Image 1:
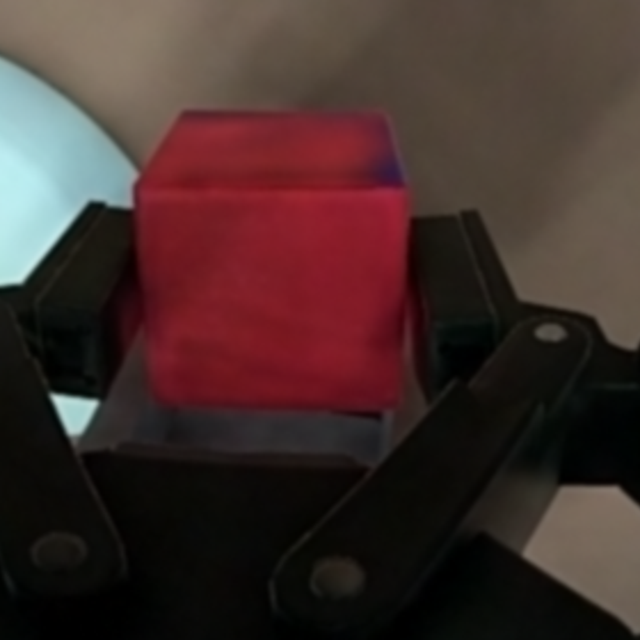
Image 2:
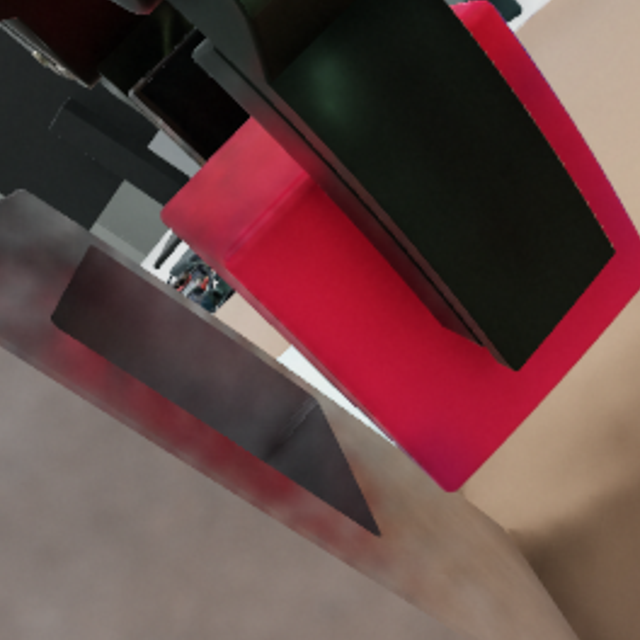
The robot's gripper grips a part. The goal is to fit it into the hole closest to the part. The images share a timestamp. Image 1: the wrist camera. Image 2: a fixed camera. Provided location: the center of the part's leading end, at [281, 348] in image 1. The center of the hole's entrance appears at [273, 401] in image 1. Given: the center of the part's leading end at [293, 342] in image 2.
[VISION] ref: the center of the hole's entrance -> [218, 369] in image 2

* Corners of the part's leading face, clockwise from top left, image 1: [189, 292], [384, 295], [401, 413], [150, 408]
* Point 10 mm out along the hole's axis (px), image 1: [277, 371]
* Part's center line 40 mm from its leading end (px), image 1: [277, 186]
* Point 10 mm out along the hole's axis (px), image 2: [256, 320]
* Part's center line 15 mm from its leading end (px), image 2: [358, 275]
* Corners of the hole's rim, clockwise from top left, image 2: [90, 243], [317, 398], [384, 541], [48, 321]
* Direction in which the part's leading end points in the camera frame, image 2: [-0.68, 0.71, 0.18]
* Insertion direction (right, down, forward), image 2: [-0.58, 0.74, 0.34]
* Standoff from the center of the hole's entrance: 10.5 mm
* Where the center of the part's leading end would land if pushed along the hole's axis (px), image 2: [253, 392]
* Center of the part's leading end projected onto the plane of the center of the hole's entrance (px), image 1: [277, 380]

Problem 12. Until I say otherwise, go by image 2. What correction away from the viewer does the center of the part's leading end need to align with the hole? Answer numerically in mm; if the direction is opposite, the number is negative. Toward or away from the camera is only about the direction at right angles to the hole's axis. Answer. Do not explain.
-2.5

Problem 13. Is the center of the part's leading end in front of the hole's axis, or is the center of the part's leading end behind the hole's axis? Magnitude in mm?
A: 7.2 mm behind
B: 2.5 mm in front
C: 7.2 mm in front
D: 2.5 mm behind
D

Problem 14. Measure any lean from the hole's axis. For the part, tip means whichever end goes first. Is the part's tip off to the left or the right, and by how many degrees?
The left, 6°

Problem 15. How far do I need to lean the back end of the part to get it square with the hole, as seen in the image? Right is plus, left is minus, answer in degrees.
-6°

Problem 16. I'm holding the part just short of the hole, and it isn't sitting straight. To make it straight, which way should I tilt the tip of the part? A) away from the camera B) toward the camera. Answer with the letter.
A

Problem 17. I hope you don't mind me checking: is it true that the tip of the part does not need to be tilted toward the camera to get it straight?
Yes

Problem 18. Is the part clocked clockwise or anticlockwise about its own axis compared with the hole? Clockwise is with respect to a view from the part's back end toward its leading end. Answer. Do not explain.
Anticlockwise

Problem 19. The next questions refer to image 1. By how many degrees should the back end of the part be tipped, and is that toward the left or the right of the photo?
7°, toward the right.

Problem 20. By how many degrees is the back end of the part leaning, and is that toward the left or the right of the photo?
7°, toward the left.
